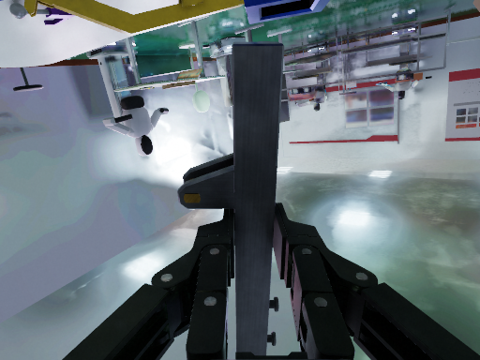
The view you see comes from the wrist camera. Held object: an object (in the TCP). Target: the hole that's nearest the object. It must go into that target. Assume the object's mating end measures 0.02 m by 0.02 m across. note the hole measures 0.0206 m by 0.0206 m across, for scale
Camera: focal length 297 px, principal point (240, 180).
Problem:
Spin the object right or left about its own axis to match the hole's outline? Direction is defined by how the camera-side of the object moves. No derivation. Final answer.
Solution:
Left
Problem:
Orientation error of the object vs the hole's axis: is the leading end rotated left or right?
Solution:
Right
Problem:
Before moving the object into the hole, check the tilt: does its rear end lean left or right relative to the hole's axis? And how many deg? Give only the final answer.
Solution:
9° left
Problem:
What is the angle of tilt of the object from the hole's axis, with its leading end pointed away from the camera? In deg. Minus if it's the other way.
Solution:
-9
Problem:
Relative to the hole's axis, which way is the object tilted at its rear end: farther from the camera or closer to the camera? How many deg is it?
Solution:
9° farther
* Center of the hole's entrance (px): (287, 9)
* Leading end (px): (256, 42)
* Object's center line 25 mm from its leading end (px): (255, 104)
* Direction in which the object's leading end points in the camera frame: [0.00, -0.89, -0.46]
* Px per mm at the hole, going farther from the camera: 0.6
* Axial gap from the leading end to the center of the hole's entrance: 10 mm
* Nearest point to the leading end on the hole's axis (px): (290, 37)
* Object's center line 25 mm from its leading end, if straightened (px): (264, 105)
